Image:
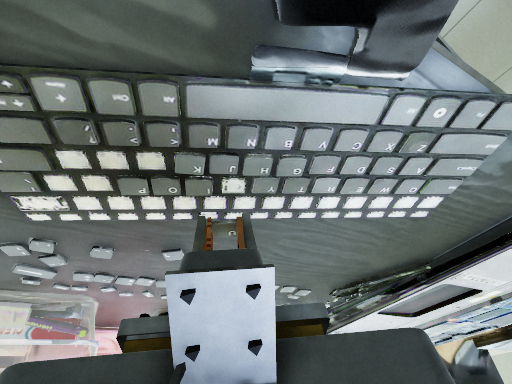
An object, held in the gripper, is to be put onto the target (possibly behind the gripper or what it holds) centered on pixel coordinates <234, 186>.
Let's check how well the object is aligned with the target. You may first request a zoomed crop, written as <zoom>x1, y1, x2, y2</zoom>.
<zoom>170, 160, 270, 260</zoom>
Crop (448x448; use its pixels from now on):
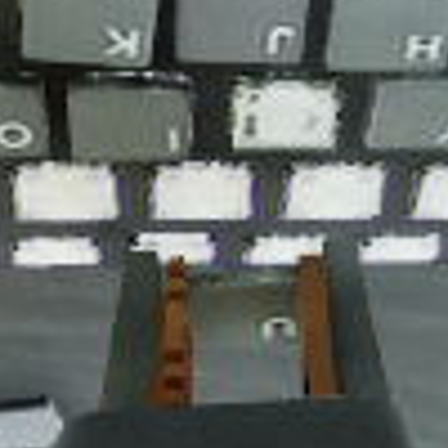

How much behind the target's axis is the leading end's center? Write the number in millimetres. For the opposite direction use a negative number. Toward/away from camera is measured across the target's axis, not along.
5

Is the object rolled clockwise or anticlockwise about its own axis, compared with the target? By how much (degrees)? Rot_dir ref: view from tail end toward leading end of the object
4 degrees anticlockwise

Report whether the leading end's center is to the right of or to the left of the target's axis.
left

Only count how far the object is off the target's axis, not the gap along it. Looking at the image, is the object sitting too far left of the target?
Yes
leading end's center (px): (243, 302)
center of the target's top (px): (287, 119)
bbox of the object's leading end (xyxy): [177, 266, 306, 336]
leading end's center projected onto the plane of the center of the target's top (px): (238, 144)
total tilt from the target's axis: 0 degrees
